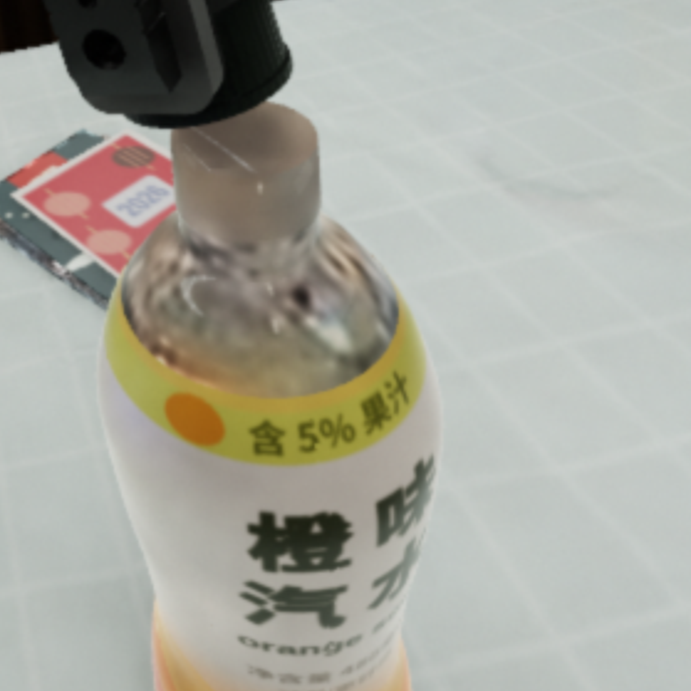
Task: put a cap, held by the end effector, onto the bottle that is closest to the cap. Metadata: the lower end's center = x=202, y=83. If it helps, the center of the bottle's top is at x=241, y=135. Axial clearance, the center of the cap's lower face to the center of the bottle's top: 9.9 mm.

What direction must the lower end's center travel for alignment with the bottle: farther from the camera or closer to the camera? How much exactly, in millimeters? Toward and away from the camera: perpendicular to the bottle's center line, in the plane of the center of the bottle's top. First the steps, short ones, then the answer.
Lower end at x=202, y=83, bottle at x=241, y=135
Gap along the axis ≈ 9.9 mm
Pushed straight on, it lands at x=206, y=131
Its miss has a component of 5.5 px farther from the camera
Scale that way ≈ 3.1 px/mm
Offset = 5.5 / 3.1 = 1.8 mm
=> 1.8 mm closer
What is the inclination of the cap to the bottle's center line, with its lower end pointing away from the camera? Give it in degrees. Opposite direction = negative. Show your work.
Lower end at x=202, y=83
10 mm back along its center line: x=187, y=33
If it were straight, that would be at x=198, y=32
The difference has a component of 1.7 px farther from the camera
At about 2.6 px/mm, that's 1.7 / 2.6 = 0.7 mm
Its top leans asin(0.7 / 10) = 4° that way, so its lower end points closer to the camera
=> -4
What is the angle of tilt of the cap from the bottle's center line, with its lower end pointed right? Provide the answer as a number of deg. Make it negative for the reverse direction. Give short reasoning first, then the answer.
Lower end at x=202, y=83
10 mm back along its center line: x=187, y=33
If it were straight, that would be at x=198, y=32
The difference has a component of 11.9 px left
At about 6.05 px/mm, that's 11.9 / 6.05 = 2.0 mm
Its top leans asin(2.0 / 10) = 12° that way, so its lower end points right
=> 12
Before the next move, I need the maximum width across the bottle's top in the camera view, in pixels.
148
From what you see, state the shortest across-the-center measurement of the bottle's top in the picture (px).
79
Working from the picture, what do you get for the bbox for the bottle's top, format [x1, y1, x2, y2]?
[170, 98, 318, 177]
